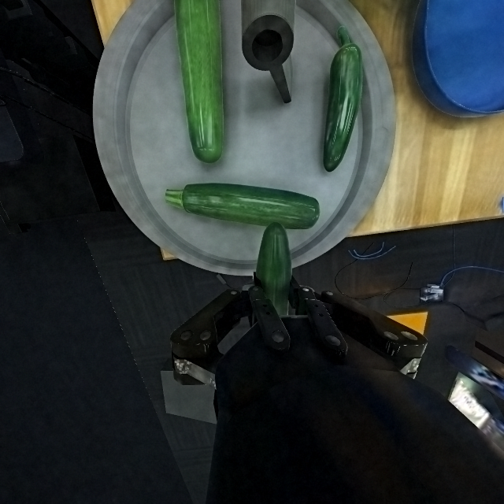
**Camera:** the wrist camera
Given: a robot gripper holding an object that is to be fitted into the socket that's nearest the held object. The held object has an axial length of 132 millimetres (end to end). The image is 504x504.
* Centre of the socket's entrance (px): (267, 47)
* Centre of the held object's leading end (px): (275, 221)
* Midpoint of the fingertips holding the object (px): (271, 280)
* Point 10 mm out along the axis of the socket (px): (267, 63)
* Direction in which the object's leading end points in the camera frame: [-0.01, -0.97, -0.25]
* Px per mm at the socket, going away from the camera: 1.4
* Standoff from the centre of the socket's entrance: 133.5 mm
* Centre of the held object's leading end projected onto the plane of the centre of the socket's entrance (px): (282, 41)
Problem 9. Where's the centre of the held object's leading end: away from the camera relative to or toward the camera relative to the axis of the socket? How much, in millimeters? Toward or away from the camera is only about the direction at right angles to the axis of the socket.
Toward, 2.6 mm
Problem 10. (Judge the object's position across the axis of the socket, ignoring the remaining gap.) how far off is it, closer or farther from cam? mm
closer, 2.6 mm
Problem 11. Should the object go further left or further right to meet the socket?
left
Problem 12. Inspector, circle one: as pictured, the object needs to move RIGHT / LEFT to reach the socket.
Left
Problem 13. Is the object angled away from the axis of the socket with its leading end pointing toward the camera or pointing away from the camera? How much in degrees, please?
0°
